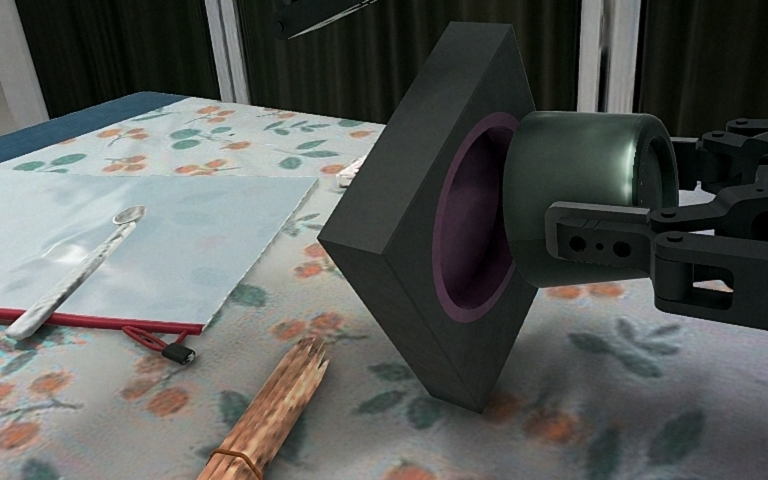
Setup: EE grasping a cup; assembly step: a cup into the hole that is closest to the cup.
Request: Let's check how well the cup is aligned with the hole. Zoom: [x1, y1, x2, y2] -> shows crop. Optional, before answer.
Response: [408, 0, 768, 360]
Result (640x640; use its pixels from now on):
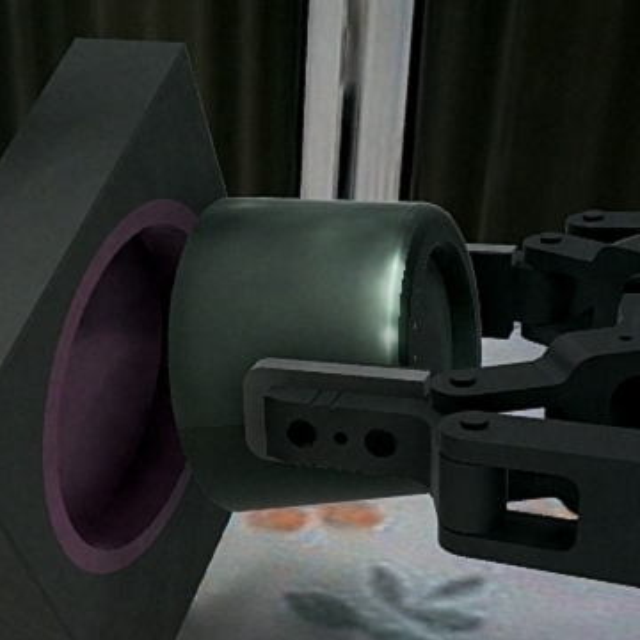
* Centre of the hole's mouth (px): [142, 389]
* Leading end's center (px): [239, 355]
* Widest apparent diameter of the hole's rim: 333 px
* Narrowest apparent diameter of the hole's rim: 143 px
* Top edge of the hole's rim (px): [175, 225]
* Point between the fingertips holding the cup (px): [308, 339]
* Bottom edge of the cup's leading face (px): [236, 512]
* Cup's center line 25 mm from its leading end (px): [338, 351]
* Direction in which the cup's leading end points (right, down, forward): [-0.81, 0.00, 0.59]
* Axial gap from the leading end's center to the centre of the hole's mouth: 14 mm
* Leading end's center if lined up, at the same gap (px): [193, 400]
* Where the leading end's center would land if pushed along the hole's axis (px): [189, 346]
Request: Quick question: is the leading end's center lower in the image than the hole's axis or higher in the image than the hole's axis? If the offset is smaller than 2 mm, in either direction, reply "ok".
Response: Higher
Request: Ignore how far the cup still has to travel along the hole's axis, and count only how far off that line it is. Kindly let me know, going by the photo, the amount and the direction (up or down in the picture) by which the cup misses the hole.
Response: Up, 13 mm
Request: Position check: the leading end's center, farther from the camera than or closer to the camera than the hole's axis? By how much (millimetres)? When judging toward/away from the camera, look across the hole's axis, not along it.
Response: 22 mm farther
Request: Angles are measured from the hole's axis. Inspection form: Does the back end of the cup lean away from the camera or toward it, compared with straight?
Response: The back end leans 3° toward the camera.
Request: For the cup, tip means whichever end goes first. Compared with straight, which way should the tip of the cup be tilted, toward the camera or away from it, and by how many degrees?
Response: Toward the camera, 3°
